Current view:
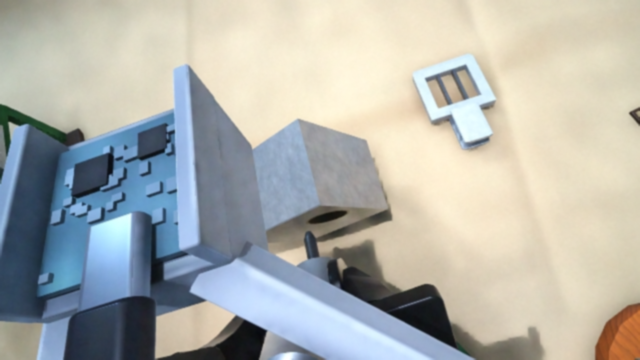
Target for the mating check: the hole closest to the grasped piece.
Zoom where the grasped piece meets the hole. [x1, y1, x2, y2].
[250, 160, 380, 290]
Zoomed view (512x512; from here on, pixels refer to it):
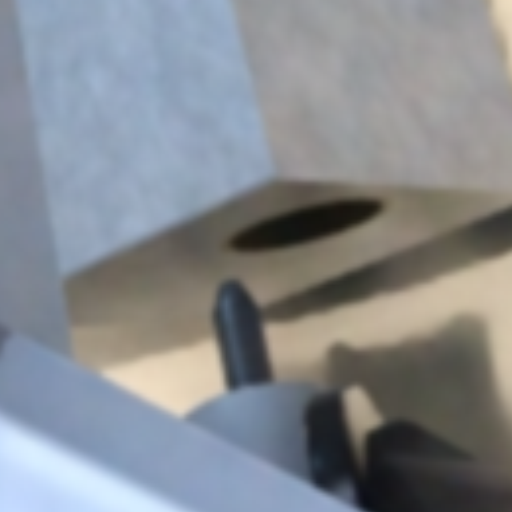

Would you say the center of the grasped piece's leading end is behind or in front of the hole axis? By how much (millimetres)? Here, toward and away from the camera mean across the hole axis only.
Can't tell exactly from this view: probably between 11.0 mm in front and 0.0 mm. I'd look again from closer, or from another side.

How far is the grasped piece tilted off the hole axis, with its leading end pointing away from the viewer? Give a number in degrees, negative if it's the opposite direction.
13.2

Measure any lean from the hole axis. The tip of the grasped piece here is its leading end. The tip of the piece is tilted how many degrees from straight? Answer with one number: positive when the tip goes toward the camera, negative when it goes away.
-13.2°

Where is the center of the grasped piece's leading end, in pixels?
(229, 283)

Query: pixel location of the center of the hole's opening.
(306, 226)

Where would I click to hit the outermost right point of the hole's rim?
(383, 206)

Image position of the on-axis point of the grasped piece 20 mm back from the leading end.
(260, 433)

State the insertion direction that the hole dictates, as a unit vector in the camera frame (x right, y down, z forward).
[-0.24, -0.92, 0.31]

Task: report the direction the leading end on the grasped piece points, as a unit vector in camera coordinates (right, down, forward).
[-0.21, -0.83, 0.52]

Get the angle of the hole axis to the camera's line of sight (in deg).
78.0°

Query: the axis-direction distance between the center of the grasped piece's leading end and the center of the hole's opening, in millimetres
5.8 mm

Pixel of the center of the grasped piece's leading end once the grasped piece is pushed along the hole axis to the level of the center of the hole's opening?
(219, 240)
